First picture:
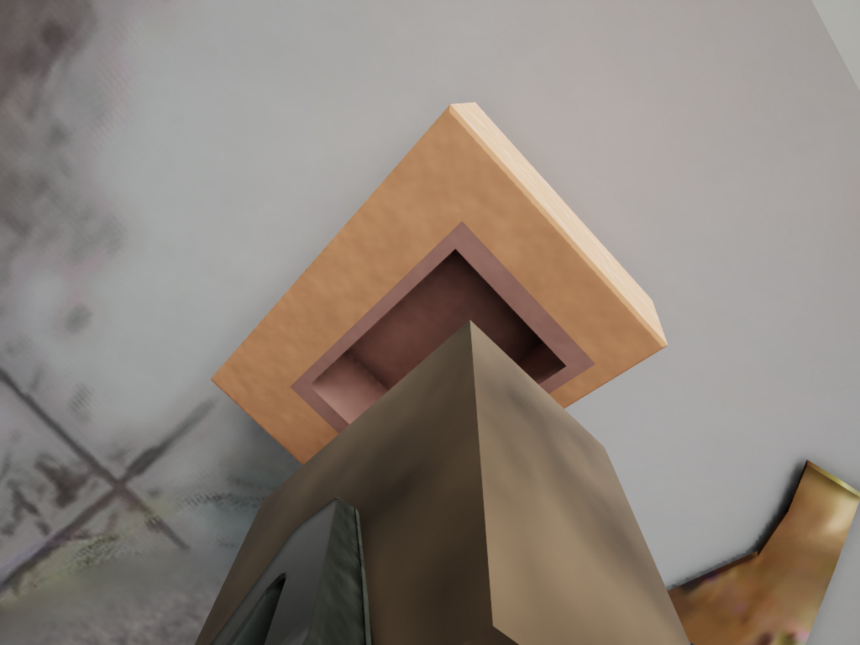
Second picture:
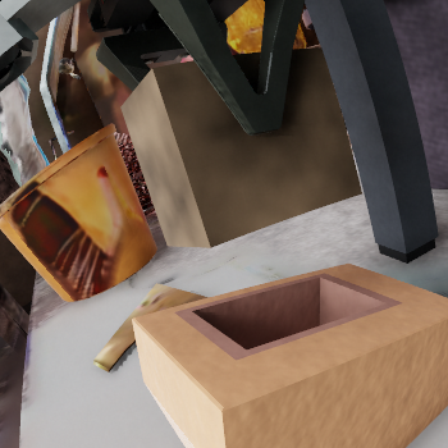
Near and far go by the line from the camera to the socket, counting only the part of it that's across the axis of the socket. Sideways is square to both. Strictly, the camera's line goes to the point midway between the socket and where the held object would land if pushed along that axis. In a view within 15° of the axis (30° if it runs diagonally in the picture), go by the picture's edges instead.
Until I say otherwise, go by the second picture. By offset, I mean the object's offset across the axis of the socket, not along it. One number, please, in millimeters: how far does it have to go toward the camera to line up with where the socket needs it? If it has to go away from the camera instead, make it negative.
+6.2 mm
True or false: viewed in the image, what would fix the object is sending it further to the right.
True
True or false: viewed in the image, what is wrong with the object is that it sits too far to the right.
False
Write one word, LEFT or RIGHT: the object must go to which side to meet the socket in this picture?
RIGHT
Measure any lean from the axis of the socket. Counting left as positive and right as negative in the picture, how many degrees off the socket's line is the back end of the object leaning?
13°
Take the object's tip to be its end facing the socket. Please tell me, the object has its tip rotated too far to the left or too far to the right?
Too far to the right.
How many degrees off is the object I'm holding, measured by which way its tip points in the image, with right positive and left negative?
13°
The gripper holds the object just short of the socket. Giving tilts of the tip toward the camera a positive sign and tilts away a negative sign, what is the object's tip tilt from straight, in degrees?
+2°
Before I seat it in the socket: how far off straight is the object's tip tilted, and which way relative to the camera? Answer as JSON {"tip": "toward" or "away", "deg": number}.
{"tip": "toward", "deg": 2}
